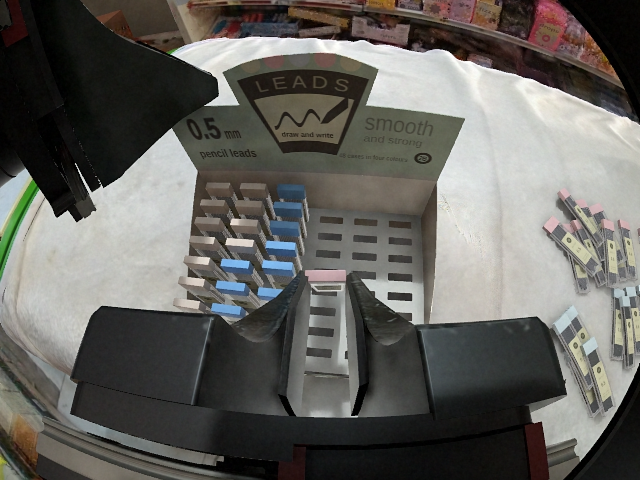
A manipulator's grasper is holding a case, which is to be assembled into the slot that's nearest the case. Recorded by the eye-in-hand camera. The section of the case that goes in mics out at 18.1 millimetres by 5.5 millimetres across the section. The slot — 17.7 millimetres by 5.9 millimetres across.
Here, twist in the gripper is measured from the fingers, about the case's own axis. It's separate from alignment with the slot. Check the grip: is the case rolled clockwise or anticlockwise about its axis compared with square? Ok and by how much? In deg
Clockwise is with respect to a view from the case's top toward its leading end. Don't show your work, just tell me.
1 deg anticlockwise

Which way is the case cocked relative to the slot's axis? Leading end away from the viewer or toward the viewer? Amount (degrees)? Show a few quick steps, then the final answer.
If it were straight, the case would be seen about 18° from end-on
It's seen about 4° from end-on
Its top leans 18 - 4 = 14° toward the viewer, so its leading end points away from the viewer
So: 14 deg away

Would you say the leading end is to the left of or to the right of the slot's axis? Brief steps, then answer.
Leading end at (330, 287), slot at (324, 291)
Gap along the axis ≈ 8.1 mm
Pushed straight in, it lands at (330, 291)
Its miss has a component of 6.0 px to the right
Scale that way ≈ 1.46 px/mm
Offset = 6.0 / 1.46 = 4.1 mm
So: right

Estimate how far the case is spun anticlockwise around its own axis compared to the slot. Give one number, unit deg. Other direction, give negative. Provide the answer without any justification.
5

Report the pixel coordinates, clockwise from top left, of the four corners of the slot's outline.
(312, 286), (337, 288), (337, 296), (311, 294)

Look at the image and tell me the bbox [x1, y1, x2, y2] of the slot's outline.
[311, 286, 337, 296]

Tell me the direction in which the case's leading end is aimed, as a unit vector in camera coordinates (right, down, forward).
[0.06, 0.22, 0.97]

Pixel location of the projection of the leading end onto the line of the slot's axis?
(323, 288)
